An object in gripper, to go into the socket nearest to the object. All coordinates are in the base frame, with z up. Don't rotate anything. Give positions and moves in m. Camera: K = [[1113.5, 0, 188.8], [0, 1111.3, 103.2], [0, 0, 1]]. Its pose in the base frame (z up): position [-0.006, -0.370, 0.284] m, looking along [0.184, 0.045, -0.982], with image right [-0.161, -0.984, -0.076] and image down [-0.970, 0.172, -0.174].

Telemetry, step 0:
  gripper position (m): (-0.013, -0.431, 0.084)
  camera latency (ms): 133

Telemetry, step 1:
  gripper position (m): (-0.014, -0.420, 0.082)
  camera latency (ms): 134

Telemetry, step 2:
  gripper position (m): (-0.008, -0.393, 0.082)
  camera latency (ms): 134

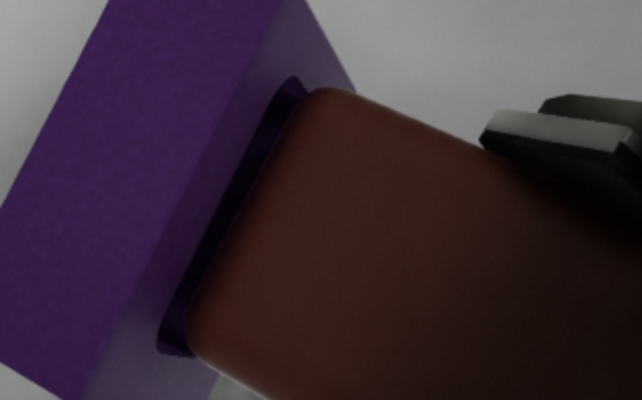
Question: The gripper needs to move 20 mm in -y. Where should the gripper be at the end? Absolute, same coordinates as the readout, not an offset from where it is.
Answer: (-0.008, -0.413, 0.082)
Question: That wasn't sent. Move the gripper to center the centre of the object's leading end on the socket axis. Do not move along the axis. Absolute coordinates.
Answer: (-0.009, -0.392, 0.080)
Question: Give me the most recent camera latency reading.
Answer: 134 ms
